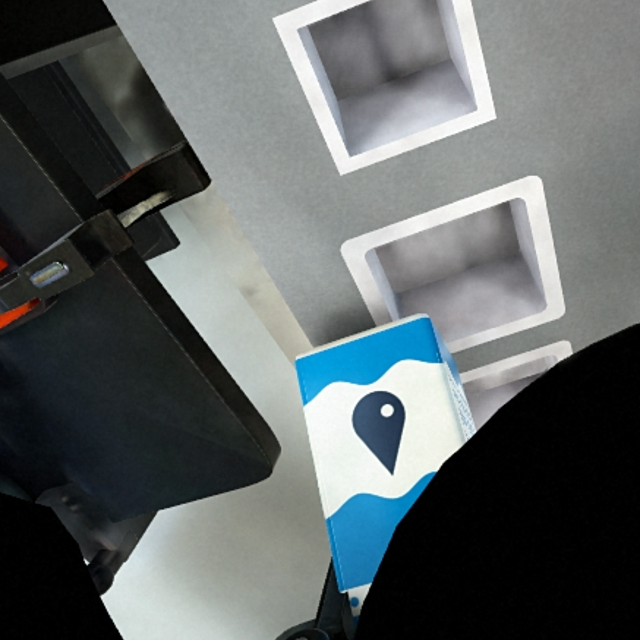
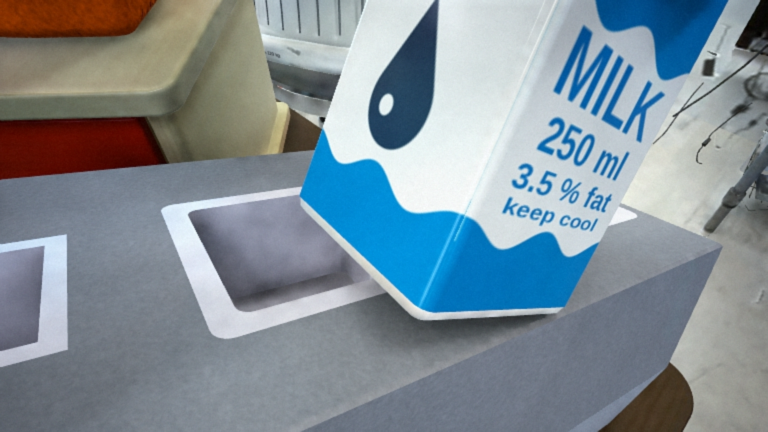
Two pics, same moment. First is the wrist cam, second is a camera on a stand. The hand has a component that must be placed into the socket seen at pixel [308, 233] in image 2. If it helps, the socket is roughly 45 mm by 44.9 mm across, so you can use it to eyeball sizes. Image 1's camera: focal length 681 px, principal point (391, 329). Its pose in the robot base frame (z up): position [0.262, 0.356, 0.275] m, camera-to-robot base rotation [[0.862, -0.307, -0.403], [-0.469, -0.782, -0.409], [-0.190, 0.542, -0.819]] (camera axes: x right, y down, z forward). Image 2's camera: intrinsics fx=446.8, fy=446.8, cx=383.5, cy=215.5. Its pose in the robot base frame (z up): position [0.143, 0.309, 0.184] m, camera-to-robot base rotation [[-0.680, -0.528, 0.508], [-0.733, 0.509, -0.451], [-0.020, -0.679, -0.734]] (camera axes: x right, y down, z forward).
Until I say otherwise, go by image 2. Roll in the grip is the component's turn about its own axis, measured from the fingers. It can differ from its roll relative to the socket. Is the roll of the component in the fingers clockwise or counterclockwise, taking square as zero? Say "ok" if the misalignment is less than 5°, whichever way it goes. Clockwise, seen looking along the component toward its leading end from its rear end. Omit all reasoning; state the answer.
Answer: ok

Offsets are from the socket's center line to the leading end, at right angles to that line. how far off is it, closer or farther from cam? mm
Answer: closer, 20 mm

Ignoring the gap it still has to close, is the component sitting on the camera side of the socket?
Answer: Yes

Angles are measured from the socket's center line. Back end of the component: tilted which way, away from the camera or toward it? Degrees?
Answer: Away from the camera, 9°

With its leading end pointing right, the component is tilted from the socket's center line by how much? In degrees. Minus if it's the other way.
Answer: -16

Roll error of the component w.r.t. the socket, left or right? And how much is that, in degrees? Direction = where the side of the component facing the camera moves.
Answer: Right, 2°

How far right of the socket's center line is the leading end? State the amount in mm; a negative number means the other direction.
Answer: 25

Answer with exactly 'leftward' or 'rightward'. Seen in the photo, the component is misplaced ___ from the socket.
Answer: rightward
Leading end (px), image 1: (377, 354)
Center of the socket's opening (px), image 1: (461, 283)
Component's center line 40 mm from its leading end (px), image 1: (410, 486)
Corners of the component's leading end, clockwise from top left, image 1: (291, 352), (424, 306), (452, 356), (339, 393)
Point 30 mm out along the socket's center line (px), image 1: (488, 359)
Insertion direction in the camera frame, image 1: [-0.16, -0.70, 0.70]
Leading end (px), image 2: (425, 262)
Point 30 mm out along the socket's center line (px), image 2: (310, 103)
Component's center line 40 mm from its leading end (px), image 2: (516, 52)
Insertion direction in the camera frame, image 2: [-0.09, 0.90, 0.42]
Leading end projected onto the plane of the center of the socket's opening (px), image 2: (421, 289)
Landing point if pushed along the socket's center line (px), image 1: (374, 339)
